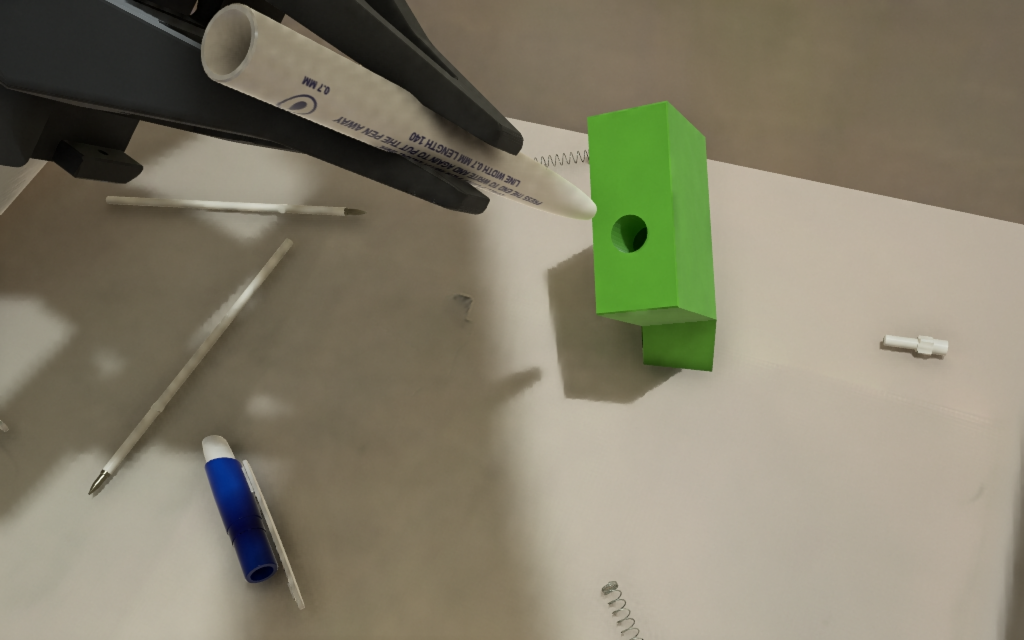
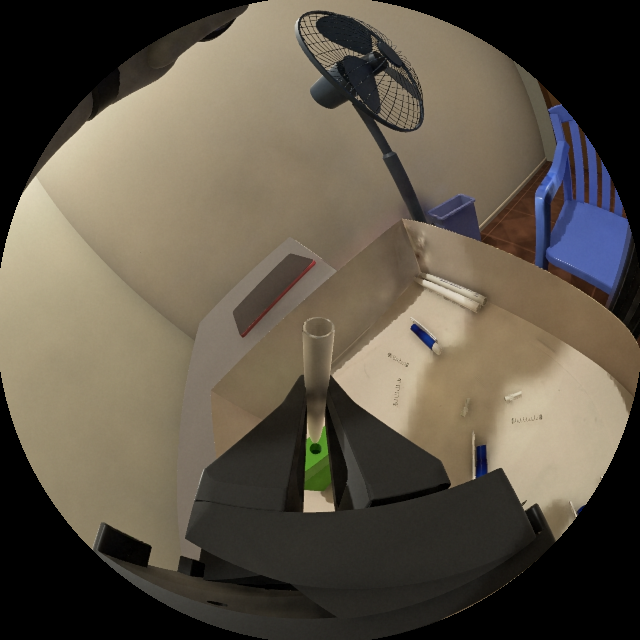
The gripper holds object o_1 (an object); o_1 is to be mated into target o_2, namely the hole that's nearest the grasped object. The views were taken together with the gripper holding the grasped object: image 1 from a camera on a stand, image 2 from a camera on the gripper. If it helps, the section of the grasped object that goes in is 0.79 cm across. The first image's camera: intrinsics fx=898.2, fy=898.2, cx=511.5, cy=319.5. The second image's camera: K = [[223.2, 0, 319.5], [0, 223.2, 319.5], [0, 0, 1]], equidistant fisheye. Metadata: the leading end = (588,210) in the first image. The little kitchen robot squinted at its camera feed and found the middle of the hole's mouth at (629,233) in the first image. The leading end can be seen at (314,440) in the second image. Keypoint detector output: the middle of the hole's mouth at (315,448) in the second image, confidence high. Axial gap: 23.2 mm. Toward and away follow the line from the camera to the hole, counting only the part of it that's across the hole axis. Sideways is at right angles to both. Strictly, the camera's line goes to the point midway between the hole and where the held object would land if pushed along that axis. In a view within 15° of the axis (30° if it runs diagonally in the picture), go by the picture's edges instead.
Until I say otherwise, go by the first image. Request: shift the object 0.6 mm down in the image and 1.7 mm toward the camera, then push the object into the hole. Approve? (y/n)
No. Tilt the object's rear end 2.8° toward the camera, pivoting on its leading end. Then make that move, and push it straight in.
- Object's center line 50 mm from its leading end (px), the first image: (467,153)
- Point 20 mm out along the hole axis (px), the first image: (598,218)
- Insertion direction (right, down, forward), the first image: [0.47, 0.09, 0.88]
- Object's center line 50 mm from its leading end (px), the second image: (315,408)
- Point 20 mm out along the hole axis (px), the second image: (315,439)
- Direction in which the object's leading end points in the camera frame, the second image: [-0.03, 0.76, 0.64]
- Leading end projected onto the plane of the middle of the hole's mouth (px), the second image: (315,450)
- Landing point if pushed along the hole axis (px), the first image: (624,228)
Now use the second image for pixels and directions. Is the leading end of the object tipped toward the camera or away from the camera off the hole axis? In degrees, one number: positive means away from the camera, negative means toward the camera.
2.7
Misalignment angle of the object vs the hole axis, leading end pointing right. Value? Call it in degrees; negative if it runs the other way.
-0.9
